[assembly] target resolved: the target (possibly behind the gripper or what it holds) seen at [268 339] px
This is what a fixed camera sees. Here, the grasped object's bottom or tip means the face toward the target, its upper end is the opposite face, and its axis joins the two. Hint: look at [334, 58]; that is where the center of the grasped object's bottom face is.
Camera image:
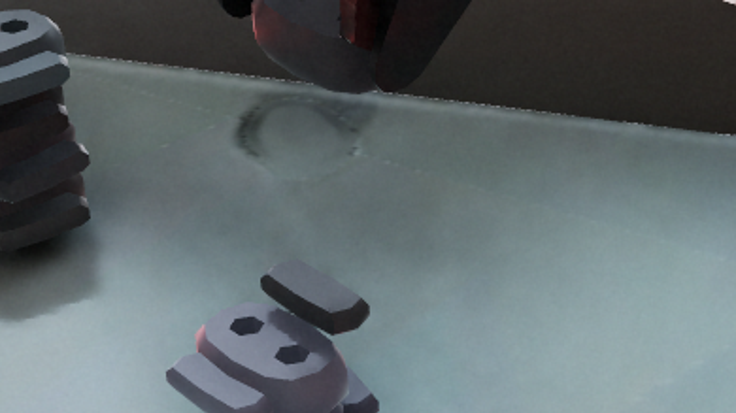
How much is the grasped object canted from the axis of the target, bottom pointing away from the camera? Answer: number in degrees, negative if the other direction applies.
1

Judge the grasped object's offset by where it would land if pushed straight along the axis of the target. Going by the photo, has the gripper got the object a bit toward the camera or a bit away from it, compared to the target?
A bit away from the camera, 8 mm.

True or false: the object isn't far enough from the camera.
False

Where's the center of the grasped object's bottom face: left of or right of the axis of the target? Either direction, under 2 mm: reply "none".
Right

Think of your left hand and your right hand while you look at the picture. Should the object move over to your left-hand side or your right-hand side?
It should move over to the left-hand side.

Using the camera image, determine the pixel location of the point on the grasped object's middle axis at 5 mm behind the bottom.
[332, 21]

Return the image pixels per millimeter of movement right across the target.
8.0

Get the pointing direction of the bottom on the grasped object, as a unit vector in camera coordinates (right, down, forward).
[0.03, 0.81, 0.58]

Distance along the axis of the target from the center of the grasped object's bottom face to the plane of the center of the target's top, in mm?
35 mm

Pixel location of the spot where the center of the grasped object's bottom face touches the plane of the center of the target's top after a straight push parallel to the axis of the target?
[348, 300]
